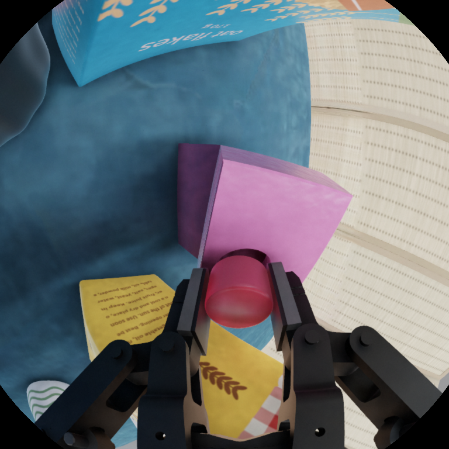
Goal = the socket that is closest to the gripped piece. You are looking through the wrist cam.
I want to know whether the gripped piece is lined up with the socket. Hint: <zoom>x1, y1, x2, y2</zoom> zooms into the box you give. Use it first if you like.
<zoom>190, 220, 310, 340</zoom>
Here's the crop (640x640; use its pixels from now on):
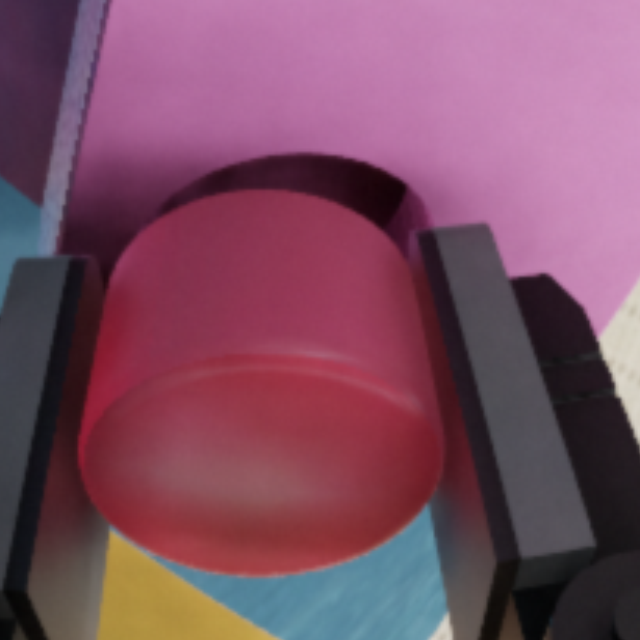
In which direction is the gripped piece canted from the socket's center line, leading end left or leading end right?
right
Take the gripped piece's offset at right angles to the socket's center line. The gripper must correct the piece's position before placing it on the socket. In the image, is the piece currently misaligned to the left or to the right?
To the left
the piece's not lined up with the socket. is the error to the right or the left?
to the left
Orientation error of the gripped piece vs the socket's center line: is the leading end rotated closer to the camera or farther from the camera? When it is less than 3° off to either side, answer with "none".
farther
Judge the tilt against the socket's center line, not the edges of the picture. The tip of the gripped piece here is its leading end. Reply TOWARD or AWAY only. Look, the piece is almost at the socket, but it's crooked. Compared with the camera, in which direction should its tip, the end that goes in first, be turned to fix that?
TOWARD
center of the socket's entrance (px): (284, 271)
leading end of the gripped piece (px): (261, 317)
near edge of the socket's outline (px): (268, 155)
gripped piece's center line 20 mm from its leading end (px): (261, 477)
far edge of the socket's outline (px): (296, 364)
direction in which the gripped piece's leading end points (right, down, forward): [0.06, -0.41, 0.91]
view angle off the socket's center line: 48°
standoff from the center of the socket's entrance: 0.006 m
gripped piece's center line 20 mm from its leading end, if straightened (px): (284, 497)
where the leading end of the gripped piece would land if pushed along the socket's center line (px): (255, 275)
